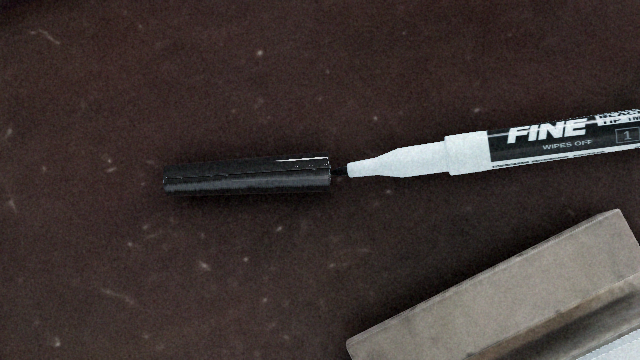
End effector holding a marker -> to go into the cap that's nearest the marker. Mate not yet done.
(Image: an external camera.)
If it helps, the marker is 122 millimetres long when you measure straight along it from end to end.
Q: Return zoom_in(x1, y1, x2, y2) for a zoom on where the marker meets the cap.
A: zoom_in(300, 120, 410, 230)
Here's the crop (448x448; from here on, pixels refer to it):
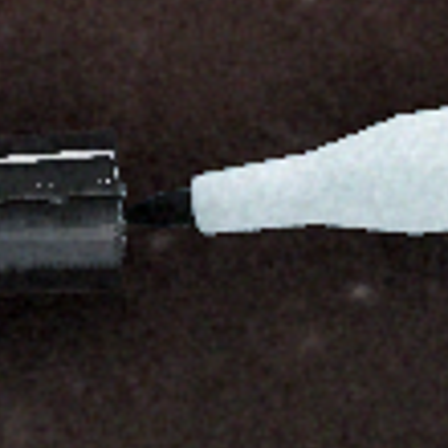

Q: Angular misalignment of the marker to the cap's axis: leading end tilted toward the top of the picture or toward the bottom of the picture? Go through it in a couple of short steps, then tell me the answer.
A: Leading end at [123, 216]
20 mm back along its center line: [407, 174]
If it were straight, that would be at [410, 199]
The difference has a component of 24.8 px toward the top of the picture
At about 14.47 px/mm, that's 24.8 / 14.47 = 1.7 mm
Its tail end leans asin(1.7 / 20) = 5° that way, so its leading end points toward the bottom of the picture
Final answer: Down

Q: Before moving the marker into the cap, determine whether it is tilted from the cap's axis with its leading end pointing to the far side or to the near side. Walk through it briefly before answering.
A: If it were straight, the marker would be seen about 90° from end-on
It's seen about 80° from end-on
Its tail end leans 90 - 80 = 10° to the near side, so its leading end points to the far side
Final answer: Far side

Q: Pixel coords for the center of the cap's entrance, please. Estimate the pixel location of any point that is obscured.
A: [121, 208]

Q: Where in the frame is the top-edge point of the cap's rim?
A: [117, 143]

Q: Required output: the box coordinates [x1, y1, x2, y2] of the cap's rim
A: [117, 143, 125, 274]

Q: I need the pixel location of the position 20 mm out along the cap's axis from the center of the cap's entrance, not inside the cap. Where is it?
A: [411, 191]

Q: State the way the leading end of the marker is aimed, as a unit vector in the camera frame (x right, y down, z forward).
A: [-0.97, 0.14, 0.18]

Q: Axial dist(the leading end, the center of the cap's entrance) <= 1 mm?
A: Yes

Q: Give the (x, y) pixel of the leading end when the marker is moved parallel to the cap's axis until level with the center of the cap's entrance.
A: [121, 216]

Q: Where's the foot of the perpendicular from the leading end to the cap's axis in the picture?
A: [122, 208]
